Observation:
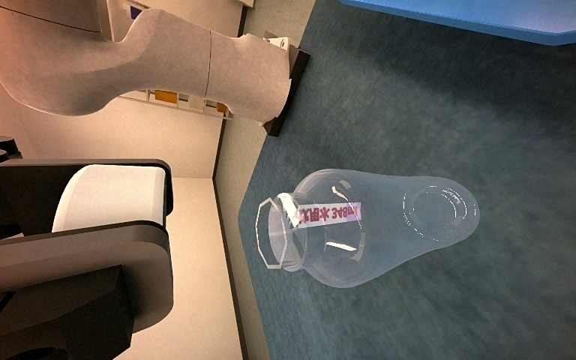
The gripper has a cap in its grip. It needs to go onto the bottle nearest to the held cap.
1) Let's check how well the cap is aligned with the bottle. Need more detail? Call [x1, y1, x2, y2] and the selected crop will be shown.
[100, 70, 370, 340]
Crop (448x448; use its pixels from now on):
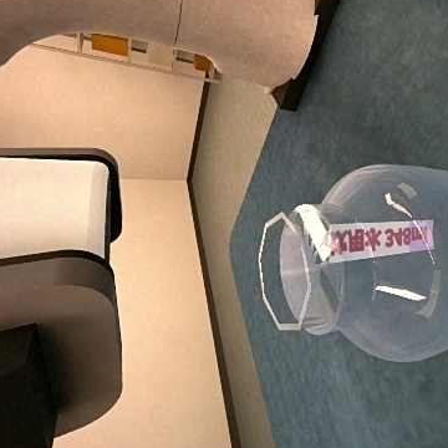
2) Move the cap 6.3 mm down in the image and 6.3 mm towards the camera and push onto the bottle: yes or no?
No. That move goes the wrong way. Move the cap 6.3 mm down in the image and 6.3 mm away from the camera. Then push it straight on.
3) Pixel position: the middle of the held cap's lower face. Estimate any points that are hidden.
(107, 260)
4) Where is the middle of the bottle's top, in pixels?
(280, 270)
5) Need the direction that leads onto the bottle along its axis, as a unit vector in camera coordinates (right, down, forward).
[0.85, 0.02, 0.53]
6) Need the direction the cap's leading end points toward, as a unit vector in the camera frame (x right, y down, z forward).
[0.84, 0.01, 0.54]
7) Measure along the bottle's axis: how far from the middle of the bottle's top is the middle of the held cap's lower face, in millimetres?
37.2 mm
